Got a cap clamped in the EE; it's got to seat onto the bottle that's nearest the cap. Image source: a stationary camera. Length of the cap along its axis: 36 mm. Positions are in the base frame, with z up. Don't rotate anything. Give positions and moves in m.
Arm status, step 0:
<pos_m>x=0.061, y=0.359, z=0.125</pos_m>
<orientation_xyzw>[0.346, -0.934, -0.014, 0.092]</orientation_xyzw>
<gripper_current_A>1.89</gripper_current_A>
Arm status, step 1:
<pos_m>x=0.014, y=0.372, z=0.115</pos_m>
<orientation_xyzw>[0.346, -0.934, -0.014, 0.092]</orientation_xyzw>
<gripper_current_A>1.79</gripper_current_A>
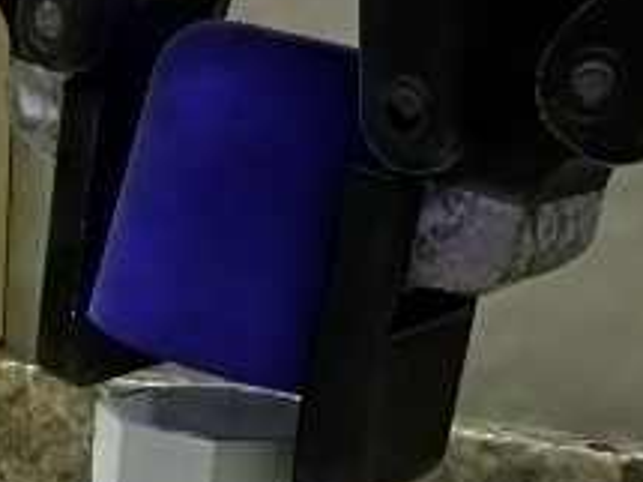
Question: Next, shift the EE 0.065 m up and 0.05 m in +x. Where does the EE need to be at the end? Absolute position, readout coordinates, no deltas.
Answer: x=0.064, y=0.372, z=0.180
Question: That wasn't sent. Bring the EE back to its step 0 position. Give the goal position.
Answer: x=0.061, y=0.359, z=0.125
